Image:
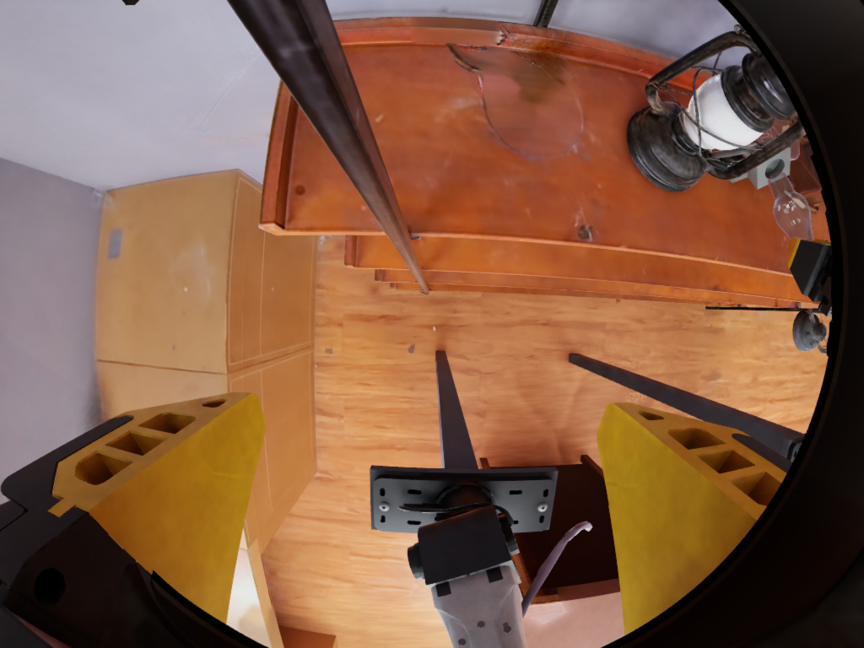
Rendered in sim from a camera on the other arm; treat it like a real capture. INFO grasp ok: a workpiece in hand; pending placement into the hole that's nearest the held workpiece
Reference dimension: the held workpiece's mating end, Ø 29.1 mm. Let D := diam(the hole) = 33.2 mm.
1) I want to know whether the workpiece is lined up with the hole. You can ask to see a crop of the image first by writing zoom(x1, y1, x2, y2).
zoom(710, 120, 840, 250)
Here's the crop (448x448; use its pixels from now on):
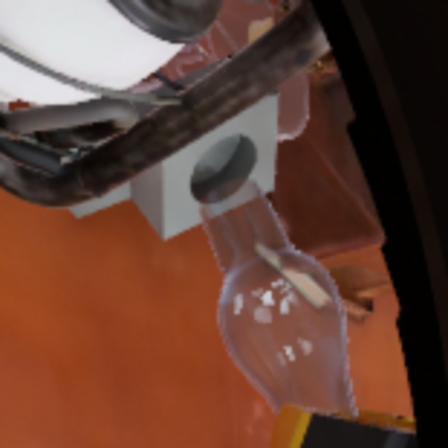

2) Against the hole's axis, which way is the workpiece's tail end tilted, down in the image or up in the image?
Down

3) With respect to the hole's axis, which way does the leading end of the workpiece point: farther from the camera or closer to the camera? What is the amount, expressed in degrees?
Closer, 6 deg

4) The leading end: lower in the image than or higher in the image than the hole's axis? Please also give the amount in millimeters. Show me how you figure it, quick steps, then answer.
Leading end at [229, 198], hole at [223, 170]
Gap along the axis ≈ 7.4 mm
Pushed straight in, it lands at [218, 184]
Its miss has a component of 13.2 px down in the image
Scale that way ≈ 2.46 px/mm
Offset = 13.2 / 2.46 = 5.4 mm
=> Lower, 5.4 mm
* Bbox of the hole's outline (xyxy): [190, 134, 256, 203]
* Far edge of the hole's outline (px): [238, 189]
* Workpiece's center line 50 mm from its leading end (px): [283, 322]
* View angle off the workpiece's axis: 65 deg
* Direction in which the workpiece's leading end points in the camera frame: [-0.06, -0.96, 0.28]
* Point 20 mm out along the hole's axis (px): [253, 208]
